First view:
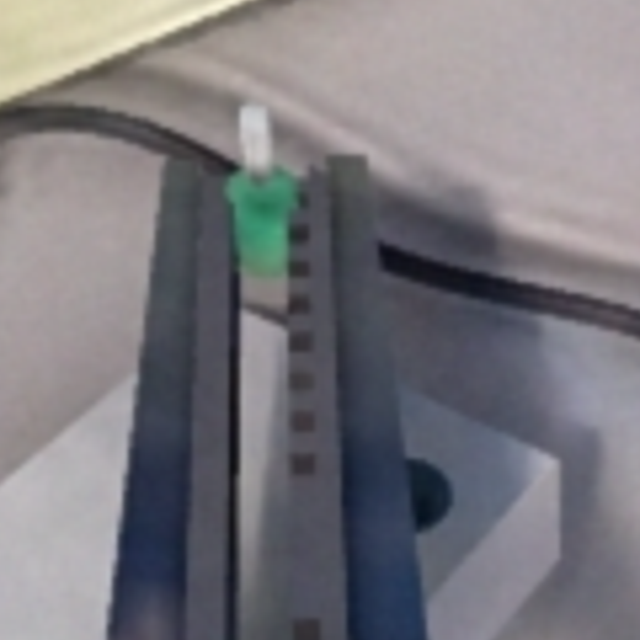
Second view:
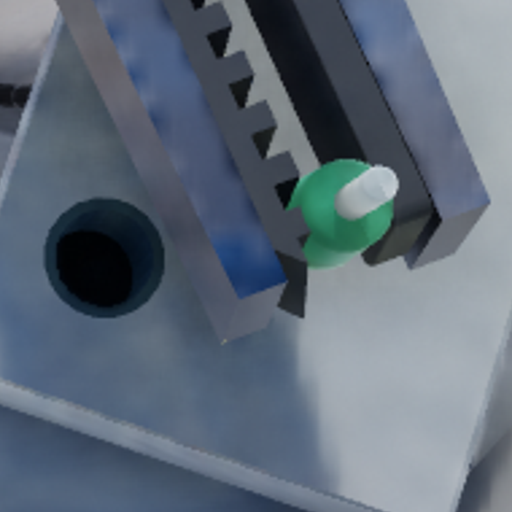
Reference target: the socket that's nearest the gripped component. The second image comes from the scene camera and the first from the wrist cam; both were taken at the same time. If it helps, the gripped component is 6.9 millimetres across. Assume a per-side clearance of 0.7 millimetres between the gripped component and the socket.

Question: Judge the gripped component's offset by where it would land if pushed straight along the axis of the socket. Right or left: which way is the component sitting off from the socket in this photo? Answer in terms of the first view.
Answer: left
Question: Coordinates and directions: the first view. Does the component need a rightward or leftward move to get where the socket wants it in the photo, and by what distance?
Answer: Rightward, 9.7 mm
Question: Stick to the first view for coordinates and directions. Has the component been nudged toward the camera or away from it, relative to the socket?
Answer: Away from it
